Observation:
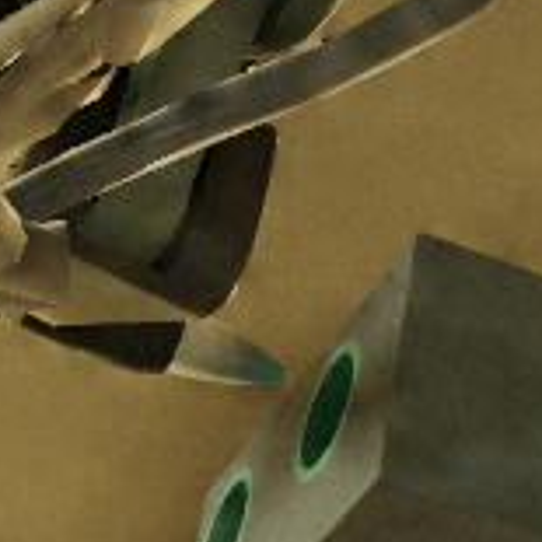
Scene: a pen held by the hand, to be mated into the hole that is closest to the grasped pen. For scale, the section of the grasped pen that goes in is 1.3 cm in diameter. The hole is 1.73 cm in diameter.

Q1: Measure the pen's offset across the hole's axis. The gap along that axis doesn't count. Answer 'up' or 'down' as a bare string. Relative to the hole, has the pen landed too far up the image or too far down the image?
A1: up

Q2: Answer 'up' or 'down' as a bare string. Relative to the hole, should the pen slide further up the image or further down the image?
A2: down

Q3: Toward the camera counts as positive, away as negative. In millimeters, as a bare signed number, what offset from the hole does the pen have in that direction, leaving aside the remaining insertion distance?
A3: -6.9
